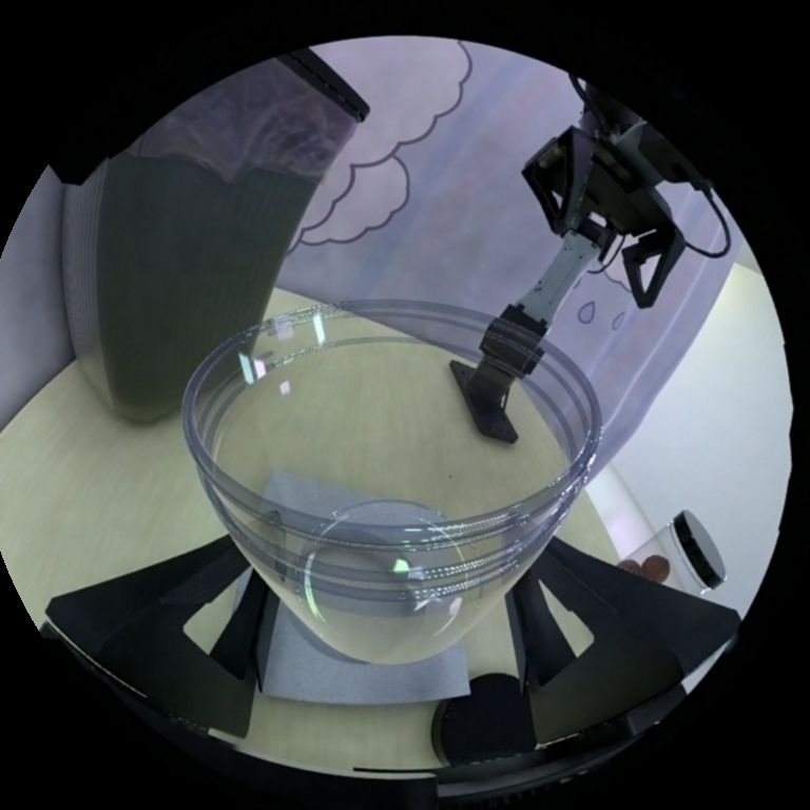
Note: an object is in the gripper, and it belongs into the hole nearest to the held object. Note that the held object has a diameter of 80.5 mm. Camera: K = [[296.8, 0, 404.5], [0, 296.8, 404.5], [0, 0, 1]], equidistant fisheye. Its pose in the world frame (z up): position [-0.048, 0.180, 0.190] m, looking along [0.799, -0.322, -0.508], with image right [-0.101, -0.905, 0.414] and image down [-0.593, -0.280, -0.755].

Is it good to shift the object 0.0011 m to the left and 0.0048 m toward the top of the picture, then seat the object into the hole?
Not yet. Tilt the object's rear end 22° to the right, pivoting on its leading end. Then make that move, and guide it straight in.

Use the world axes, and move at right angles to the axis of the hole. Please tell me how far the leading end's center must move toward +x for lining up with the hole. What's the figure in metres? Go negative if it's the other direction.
0.0049

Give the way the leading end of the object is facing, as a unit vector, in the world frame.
[-0.03, -0.37, -0.93]

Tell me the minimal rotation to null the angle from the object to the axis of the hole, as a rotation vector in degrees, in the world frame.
[22, -2, 0]

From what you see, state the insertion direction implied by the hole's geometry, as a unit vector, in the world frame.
[0.00, 0.00, -1.00]

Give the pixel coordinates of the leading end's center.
[389, 574]

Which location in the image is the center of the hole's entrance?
[358, 592]

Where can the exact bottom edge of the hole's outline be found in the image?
[352, 663]

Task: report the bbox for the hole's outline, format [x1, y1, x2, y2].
[282, 528, 425, 663]

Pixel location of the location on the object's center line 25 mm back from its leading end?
[389, 548]

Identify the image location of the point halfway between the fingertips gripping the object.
[390, 532]

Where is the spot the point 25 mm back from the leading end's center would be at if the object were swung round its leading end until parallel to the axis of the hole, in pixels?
[415, 551]

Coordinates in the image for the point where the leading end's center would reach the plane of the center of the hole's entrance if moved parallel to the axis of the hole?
[359, 600]
